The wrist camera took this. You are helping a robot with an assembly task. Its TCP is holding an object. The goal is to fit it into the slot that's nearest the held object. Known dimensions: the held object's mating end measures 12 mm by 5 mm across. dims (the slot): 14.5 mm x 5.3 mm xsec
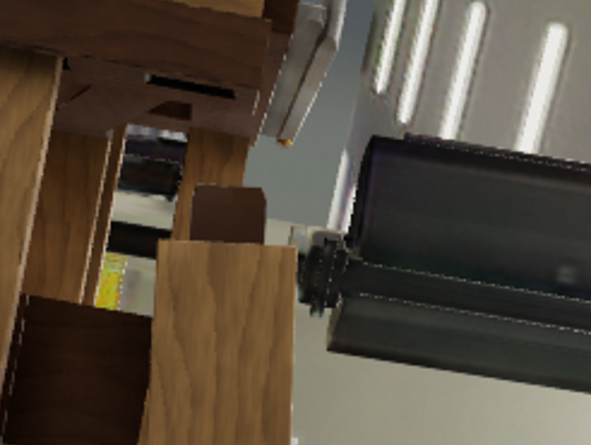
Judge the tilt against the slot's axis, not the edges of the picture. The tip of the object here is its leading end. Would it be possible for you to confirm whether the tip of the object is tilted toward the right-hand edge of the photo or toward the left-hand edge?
It is tilted toward the left-hand edge.
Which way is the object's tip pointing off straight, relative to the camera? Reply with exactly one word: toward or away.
away
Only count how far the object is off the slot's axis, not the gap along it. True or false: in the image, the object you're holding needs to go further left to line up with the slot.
True
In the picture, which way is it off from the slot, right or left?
right
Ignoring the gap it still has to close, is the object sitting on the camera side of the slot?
Yes
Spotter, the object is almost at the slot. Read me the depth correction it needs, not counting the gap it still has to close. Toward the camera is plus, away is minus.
-9.8 mm
